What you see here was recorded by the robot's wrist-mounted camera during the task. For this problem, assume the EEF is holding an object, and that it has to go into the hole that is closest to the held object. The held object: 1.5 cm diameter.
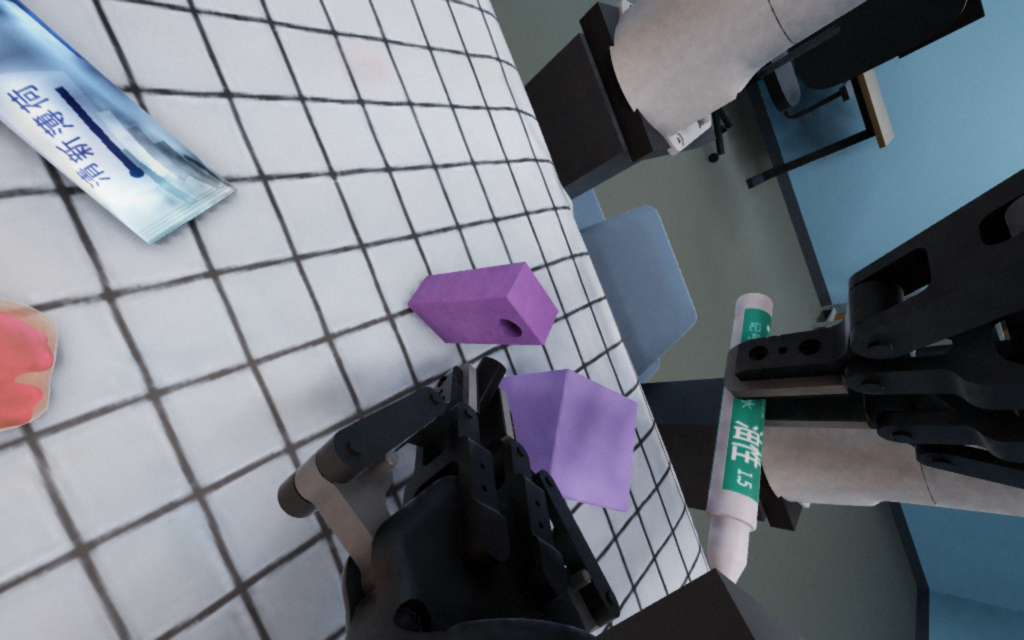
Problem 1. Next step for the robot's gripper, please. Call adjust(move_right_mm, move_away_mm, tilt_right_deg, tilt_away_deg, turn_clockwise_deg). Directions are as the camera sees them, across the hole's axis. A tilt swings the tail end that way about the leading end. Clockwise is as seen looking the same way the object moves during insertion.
adjust(-1.6, -4.4, 1, -1, 0)

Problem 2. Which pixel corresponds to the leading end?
[493, 364]

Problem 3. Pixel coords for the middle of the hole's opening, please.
[508, 328]

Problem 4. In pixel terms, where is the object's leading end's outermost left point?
[481, 358]

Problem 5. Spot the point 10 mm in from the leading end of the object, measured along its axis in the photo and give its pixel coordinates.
[485, 380]

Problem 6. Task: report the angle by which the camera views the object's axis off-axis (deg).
67°

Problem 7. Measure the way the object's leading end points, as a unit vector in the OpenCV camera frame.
[0.41, -0.77, 0.49]

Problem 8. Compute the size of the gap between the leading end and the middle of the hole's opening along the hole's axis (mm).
21.3 mm

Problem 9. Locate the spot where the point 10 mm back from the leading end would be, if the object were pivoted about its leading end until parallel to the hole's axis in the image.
[485, 380]

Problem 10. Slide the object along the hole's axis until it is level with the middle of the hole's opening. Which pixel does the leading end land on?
[509, 333]
